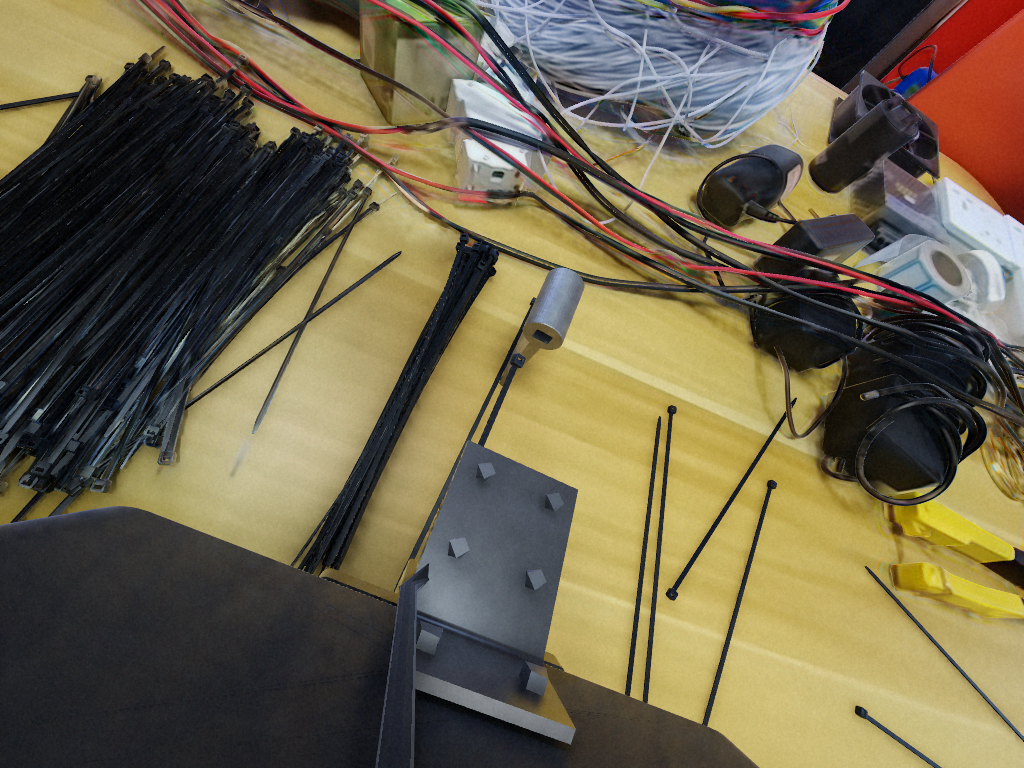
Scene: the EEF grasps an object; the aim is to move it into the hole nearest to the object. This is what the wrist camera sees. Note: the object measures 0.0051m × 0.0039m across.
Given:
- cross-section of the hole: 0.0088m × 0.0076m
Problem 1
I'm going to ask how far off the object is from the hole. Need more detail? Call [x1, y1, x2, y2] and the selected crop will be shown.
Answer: [470, 270, 600, 400]
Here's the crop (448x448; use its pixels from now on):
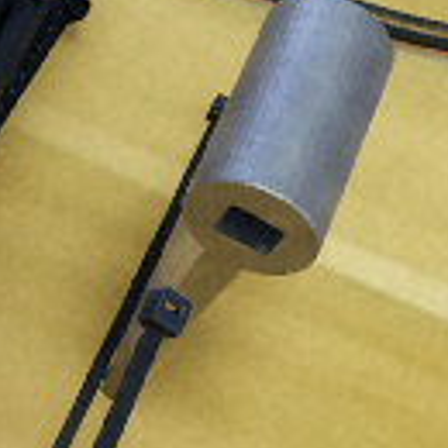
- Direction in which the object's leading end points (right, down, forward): [0.37, -0.87, 0.32]
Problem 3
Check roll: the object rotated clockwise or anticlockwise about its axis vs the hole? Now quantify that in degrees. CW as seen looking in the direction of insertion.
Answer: Can't tell exactly from this view: probably between 32 degrees clockwise and 8 degrees anticlockwise. A closer look or another angle would help.
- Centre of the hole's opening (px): [249, 230]
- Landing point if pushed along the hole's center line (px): [226, 174]
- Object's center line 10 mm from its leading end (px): [144, 362]
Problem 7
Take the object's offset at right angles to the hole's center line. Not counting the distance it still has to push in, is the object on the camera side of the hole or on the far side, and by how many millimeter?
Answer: On the camera side, 10.2 mm.
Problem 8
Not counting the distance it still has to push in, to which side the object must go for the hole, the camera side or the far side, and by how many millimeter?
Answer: To the far side, 10.2 mm.
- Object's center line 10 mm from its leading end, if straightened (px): [144, 358]
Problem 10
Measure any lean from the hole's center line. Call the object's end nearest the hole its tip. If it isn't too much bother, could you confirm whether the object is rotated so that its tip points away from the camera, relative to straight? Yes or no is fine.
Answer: No
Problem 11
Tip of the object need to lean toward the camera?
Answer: No
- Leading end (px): [172, 294]
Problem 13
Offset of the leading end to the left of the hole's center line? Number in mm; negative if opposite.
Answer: 6.0
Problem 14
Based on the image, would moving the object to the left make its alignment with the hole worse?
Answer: Yes
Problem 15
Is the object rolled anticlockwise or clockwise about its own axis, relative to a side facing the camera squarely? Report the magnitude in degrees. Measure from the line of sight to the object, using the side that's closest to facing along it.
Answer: Can't tell exactly from this view: somewhere between 36 degrees clockwise and 4 degrees anticlockwise. I'd look again from closer, or from another side.
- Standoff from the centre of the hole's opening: 20.6 mm
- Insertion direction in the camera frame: [0.36, -0.82, 0.45]
